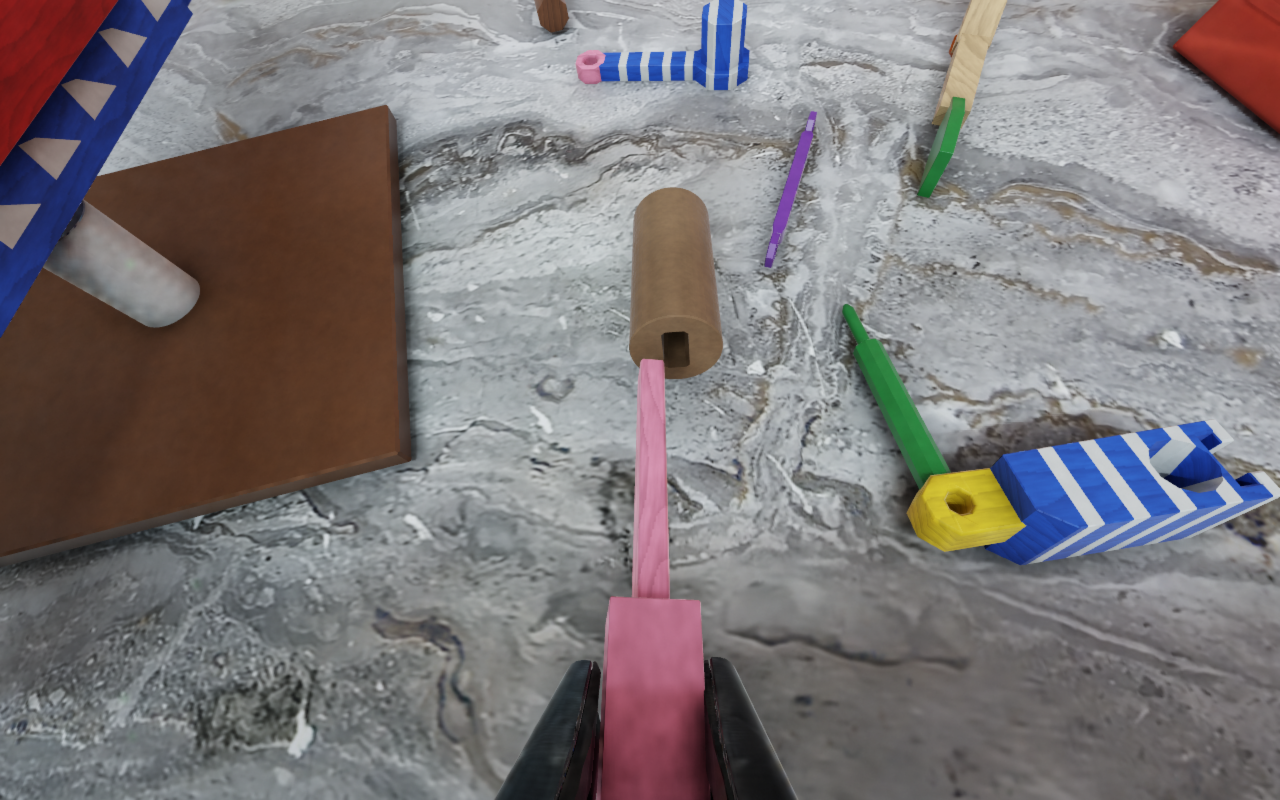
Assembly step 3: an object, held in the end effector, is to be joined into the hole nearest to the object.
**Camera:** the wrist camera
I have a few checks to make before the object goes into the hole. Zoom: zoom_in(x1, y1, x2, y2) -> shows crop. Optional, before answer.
zoom_in(530, 300, 810, 580)
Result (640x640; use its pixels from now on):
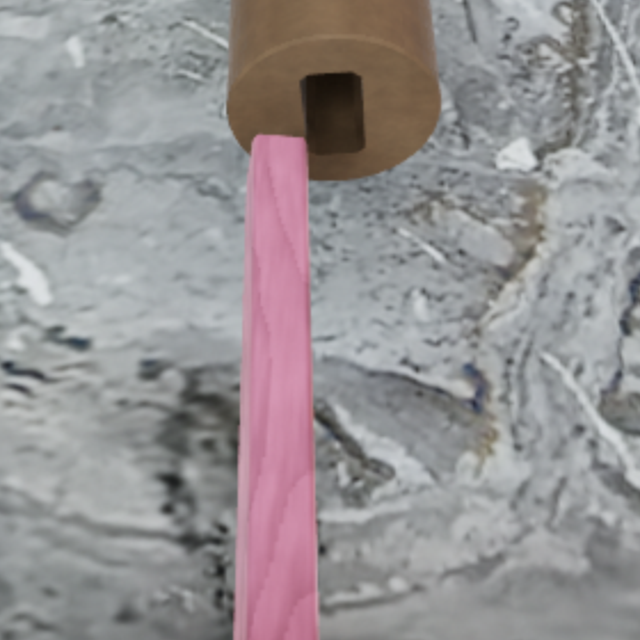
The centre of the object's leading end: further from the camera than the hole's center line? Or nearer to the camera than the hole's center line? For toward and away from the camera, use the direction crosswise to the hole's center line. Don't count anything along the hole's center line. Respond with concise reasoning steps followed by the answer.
Leading end at (275, 158), hole at (333, 115)
Gap along the axis ≈ 8.6 mm
Pushed straight in, it lands at (275, 102)
Its miss has a component of 13.9 px nearer to the camera
Scale that way ≈ 5.7 px/mm
Offset = 13.9 / 5.7 = 2.4 mm
Answer: Nearer
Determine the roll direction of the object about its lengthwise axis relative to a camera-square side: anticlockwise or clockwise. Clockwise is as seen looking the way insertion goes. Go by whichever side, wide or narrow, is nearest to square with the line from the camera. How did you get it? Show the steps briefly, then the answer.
Across its leading end, its midline runs from (249, 156) to (302, 160)
Square to the camera, that would run from (249, 158) to (302, 158)
So it's rolled about 6° clockwise
Answer: Clockwise
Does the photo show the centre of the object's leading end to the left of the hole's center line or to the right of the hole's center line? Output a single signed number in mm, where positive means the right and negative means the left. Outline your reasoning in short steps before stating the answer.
Leading end at (275, 158), hole at (333, 115)
Gap along the axis ≈ 8.6 mm
Pushed straight in, it lands at (275, 102)
Its miss has a component of 57.4 px to the left
Scale that way ≈ 8.42 px/mm
Offset = 57.4 / 8.42 = 6.8 mm
Answer: -6.8
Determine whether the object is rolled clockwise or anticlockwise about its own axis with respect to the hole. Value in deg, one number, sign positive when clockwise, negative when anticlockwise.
12
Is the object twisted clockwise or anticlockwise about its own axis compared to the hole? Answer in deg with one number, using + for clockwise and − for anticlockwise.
12
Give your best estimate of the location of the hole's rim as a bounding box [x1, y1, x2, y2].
[298, 70, 365, 155]
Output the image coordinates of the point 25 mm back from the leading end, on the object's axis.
(275, 348)
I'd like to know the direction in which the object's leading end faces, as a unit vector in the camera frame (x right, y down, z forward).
[0.02, -0.80, 0.59]
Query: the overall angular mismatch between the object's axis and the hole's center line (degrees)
0
